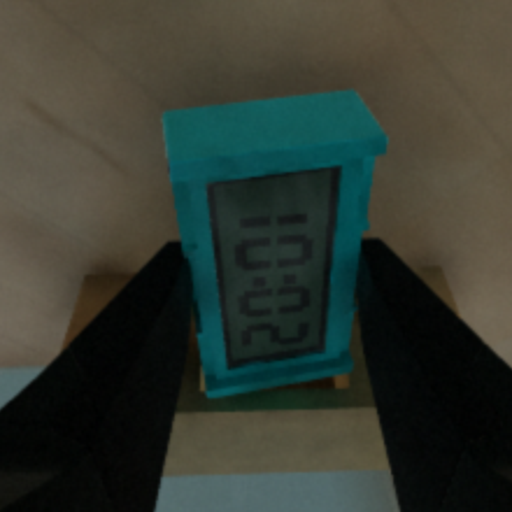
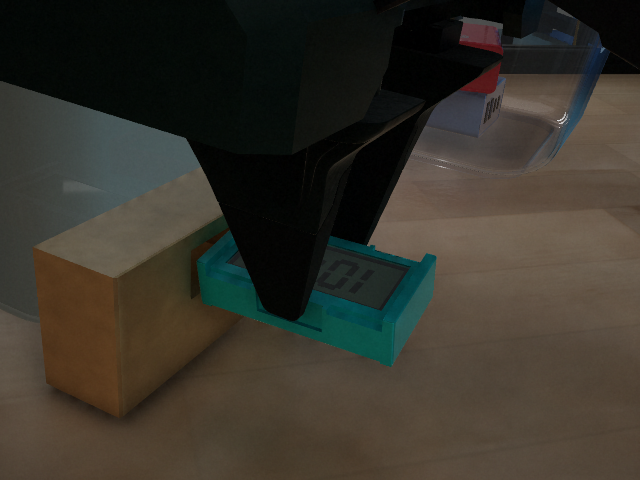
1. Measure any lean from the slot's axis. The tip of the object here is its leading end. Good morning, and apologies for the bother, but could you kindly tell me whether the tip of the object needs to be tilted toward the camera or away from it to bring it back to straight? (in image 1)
Toward
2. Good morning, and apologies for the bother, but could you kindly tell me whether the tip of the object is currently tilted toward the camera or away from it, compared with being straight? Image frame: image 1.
Away
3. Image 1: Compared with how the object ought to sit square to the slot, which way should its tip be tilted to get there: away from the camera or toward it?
Toward it
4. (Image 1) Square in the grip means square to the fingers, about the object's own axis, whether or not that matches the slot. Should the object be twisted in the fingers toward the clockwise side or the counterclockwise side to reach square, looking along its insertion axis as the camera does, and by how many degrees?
the clockwise side, 11.6 degrees
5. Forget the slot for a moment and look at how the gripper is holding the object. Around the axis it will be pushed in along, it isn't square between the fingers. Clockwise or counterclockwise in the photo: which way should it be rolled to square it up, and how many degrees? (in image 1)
clockwise, 11.6 degrees
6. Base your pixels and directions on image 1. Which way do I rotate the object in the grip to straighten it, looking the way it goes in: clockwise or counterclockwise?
clockwise
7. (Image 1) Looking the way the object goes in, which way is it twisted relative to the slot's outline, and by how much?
Counterclockwise, 9.7°
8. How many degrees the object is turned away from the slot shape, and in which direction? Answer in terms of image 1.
9.7° counterclockwise
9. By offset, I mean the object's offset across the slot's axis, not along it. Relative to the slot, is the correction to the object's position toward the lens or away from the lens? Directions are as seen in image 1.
Away from the lens
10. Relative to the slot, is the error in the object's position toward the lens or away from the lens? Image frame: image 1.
Toward the lens
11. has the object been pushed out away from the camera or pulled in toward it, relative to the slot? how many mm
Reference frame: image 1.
pulled in toward the camera, 0.9 mm
